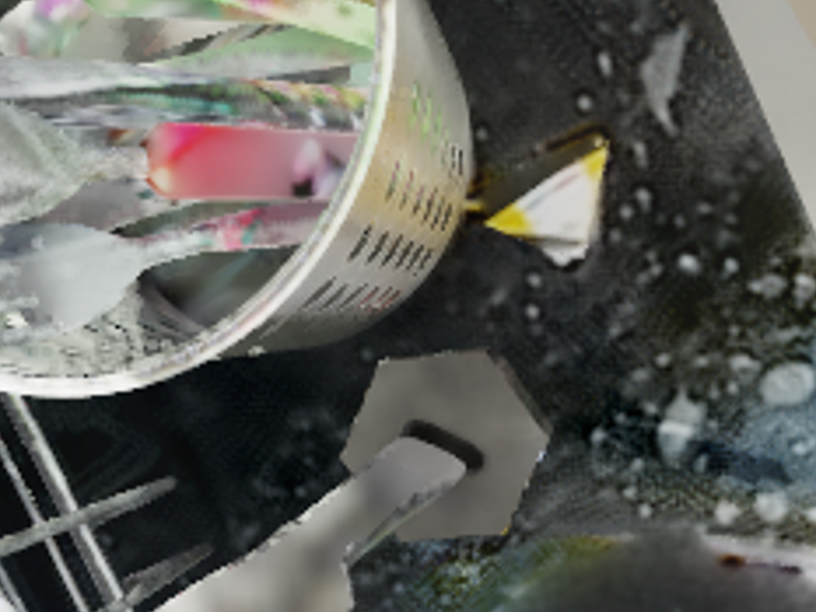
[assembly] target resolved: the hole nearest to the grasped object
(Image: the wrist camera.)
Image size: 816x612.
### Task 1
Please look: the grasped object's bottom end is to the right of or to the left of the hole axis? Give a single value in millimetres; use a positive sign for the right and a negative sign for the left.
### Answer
+1
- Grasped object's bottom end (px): [436, 452]
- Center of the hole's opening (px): [442, 448]
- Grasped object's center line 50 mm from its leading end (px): [397, 486]
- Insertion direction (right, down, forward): [0.15, -0.18, 0.97]
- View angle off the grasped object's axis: 12°
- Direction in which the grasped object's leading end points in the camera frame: [0.16, -0.20, 0.97]
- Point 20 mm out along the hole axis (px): [430, 458]
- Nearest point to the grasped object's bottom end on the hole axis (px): [431, 457]
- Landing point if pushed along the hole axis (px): [446, 443]
